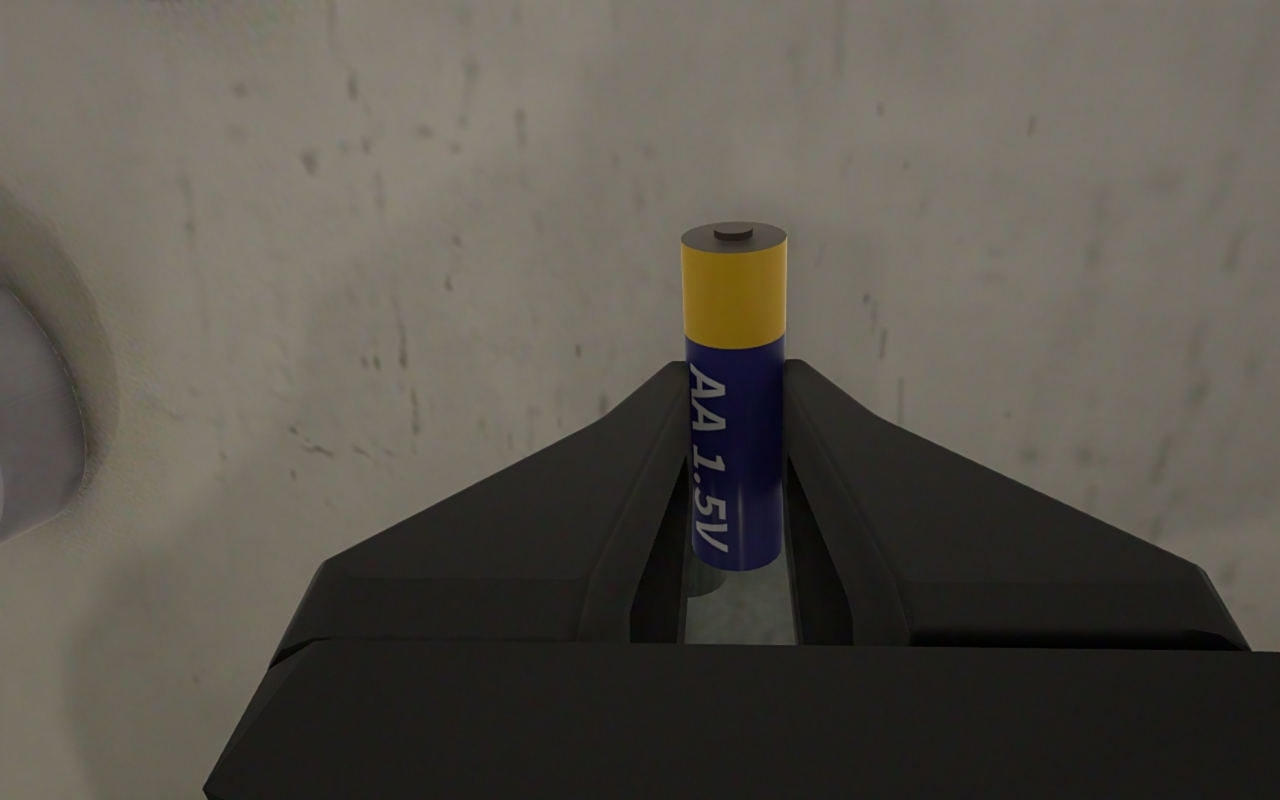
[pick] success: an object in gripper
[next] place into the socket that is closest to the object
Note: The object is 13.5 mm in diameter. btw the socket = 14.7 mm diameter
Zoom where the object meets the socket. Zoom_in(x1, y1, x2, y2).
zoom_in(460, 230, 940, 710)
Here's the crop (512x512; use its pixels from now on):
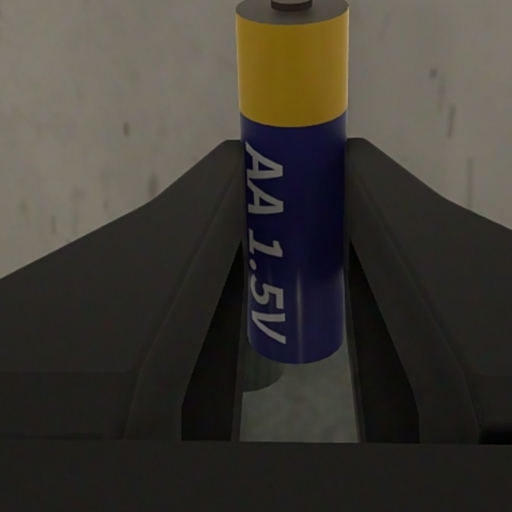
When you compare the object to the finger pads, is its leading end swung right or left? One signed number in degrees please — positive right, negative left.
0
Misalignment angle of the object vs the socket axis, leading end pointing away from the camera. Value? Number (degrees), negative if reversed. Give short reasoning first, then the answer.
Leading end at (295, 336)
30 mm back along its center line: (293, 145)
If it were straight, that would be at (313, 141)
The difference has a component of 4.9 px closer to the camera
At about 2.88 px/mm, that's 4.9 / 2.88 = 1.7 mm
Its rear end leans asin(1.7 / 30) = 3° that way, so its leading end points farther from the camera
=> +3
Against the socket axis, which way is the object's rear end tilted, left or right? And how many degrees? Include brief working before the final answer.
Leading end at (295, 336)
30 mm back along its center line: (293, 145)
If it were straight, that would be at (313, 141)
The difference has a component of 19.4 px left
At about 7.78 px/mm, that's 19.4 / 7.78 = 2.5 mm
Its rear end leans asin(2.5 / 30) = 5° that way, so its leading end points right
=> 5° left
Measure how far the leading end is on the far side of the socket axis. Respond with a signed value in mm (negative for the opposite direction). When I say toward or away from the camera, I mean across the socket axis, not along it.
-2.3
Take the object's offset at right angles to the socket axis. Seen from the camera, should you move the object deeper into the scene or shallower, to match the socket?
Deeper
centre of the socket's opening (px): (235, 362)
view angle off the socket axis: 55°
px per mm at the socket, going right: 6.8
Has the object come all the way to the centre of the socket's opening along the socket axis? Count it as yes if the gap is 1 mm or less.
no
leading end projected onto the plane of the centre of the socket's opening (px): (292, 376)
